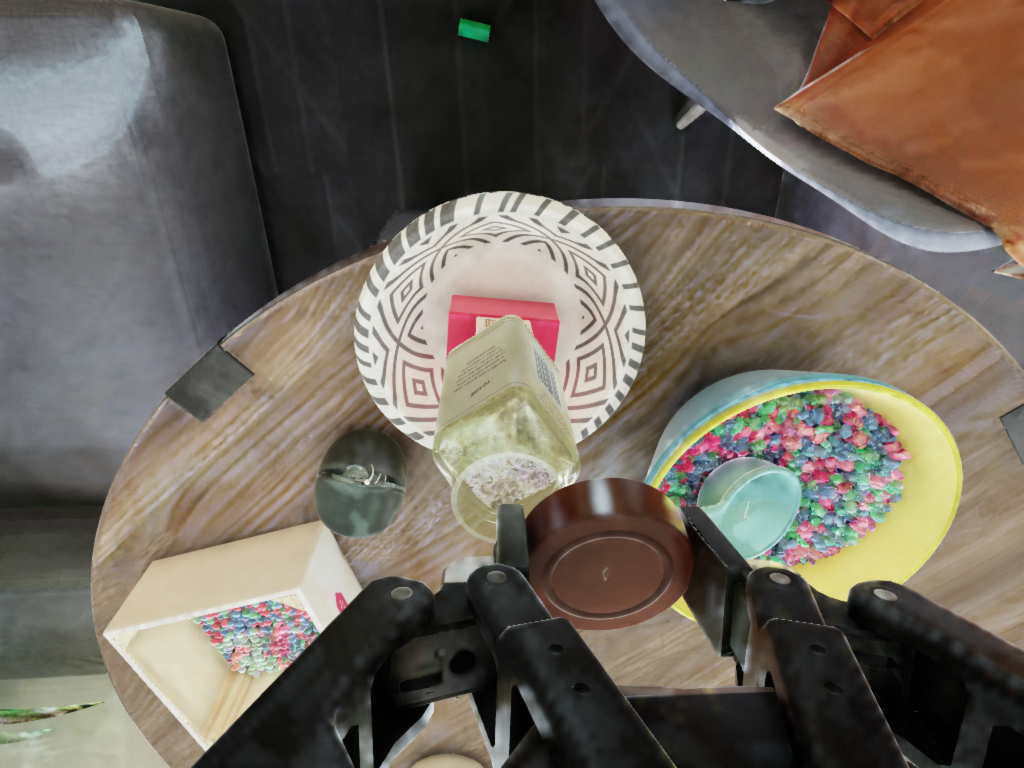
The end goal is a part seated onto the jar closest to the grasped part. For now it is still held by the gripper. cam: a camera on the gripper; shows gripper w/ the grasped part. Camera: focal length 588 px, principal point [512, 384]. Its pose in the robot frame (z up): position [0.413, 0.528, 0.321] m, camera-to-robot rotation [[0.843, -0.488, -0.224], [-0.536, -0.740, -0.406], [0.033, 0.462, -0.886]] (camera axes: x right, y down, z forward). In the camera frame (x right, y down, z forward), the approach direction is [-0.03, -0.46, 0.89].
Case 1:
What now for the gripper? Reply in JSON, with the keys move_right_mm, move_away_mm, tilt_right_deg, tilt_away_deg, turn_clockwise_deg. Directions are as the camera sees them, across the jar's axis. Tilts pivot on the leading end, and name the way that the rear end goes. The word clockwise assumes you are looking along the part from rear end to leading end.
{"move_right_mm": -25.3, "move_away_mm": 9.9, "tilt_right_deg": 1, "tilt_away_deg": -5, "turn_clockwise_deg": 0}

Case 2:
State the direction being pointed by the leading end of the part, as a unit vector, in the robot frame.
[0.05, 0.07, -1.00]

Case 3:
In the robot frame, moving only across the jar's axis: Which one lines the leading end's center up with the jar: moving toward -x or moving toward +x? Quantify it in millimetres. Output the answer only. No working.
27.1 mm -x

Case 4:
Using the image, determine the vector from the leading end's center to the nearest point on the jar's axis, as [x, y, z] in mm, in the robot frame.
[-27.1, 1.6, 0.0]

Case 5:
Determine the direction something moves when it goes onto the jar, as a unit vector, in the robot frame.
[0.00, 0.00, -1.00]
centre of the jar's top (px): [509, 500]
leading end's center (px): [600, 540]
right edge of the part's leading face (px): [684, 530]
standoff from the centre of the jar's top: 34.0 mm
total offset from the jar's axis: 27.2 mm
